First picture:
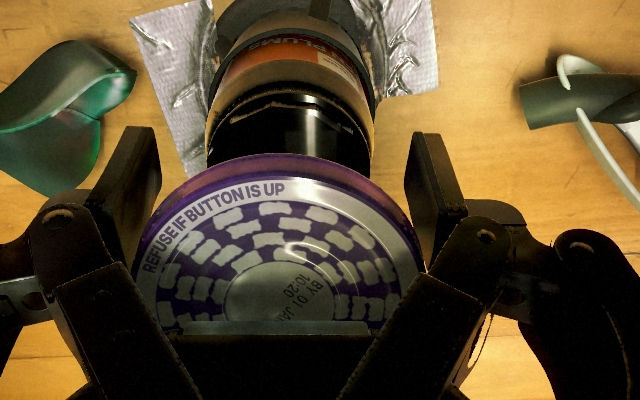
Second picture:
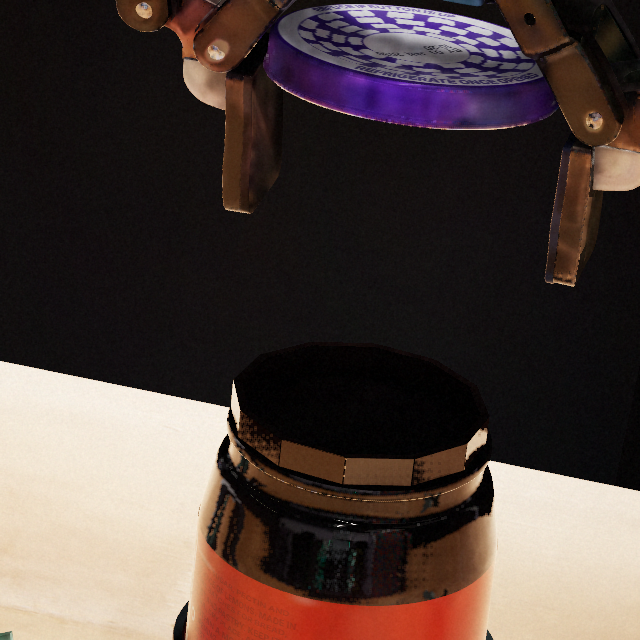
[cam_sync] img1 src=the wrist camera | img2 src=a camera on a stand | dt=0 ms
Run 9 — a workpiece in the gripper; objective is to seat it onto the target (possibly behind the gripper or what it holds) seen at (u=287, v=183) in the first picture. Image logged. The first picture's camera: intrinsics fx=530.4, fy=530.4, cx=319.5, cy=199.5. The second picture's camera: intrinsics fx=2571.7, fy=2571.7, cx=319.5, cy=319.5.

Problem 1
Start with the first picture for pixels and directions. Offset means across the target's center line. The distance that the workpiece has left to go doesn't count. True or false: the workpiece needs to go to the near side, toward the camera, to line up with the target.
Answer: False

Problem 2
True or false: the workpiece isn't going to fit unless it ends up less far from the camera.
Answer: False

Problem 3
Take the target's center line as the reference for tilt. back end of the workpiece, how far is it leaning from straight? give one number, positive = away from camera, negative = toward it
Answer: -4°

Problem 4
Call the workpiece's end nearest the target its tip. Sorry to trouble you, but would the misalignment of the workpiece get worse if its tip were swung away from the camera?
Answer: Yes

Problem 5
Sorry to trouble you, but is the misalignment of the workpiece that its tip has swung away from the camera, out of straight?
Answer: Yes
